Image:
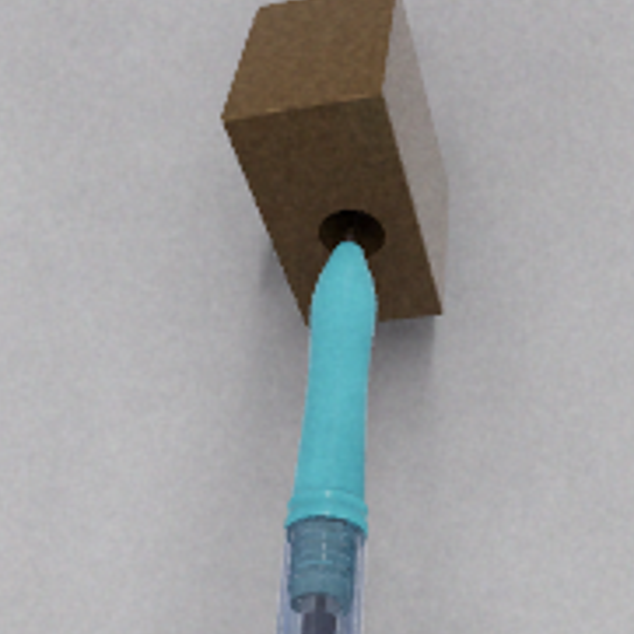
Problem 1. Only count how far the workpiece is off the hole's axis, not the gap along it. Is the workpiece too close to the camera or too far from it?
Too close
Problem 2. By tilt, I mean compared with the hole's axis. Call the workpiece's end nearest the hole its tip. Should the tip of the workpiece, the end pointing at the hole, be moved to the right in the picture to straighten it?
Yes
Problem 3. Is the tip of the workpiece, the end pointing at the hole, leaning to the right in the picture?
No
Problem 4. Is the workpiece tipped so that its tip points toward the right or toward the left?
Its tip points toward the left.
